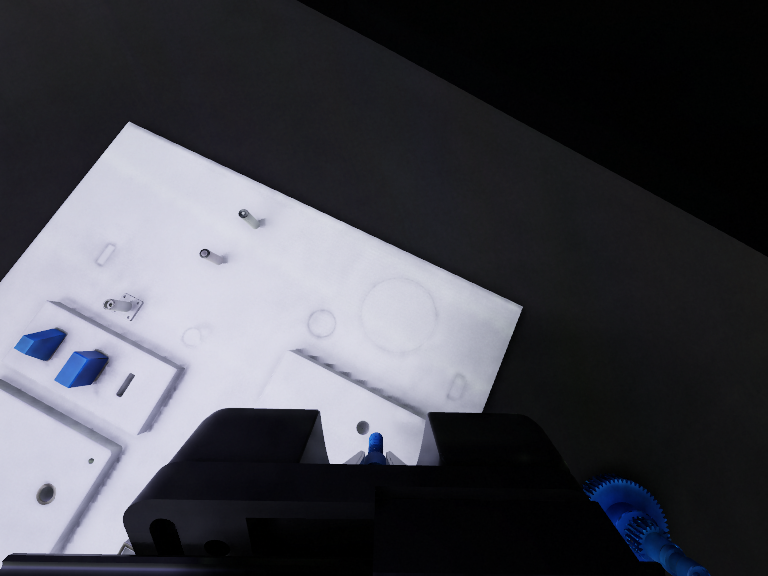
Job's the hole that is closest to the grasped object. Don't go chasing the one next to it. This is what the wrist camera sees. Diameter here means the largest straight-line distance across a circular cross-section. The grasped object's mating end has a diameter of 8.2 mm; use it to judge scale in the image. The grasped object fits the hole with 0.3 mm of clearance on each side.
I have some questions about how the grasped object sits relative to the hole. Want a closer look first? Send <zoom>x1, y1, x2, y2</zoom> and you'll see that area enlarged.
<zoom>330, 380, 430, 480</zoom>
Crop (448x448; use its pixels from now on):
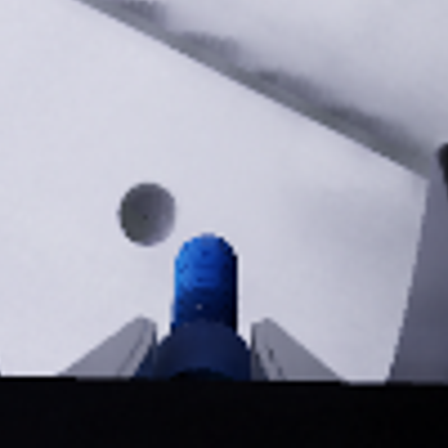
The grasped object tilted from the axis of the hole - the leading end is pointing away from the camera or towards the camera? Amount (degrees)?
Towards, 16°
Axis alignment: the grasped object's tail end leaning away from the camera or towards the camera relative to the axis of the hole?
Away
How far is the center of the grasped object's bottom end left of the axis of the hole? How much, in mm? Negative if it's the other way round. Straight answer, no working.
-8.8
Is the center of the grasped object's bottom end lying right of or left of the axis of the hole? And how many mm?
Right, 8.8 mm
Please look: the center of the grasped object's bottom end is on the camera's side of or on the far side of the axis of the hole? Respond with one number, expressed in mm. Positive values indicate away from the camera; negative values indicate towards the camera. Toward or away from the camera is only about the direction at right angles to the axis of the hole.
-4.4
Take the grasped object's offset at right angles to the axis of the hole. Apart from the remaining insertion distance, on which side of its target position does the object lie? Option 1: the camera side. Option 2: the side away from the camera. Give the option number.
1
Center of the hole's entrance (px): (148, 214)
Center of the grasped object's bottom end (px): (206, 261)
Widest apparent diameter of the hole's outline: 63 px
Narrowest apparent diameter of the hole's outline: 57 px
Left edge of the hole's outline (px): (119, 211)
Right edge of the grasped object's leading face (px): (237, 263)
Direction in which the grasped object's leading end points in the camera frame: [0.00, -0.07, 1.00]
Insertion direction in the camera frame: [-0.03, 0.19, 0.98]
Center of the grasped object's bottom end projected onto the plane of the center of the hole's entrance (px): (206, 188)
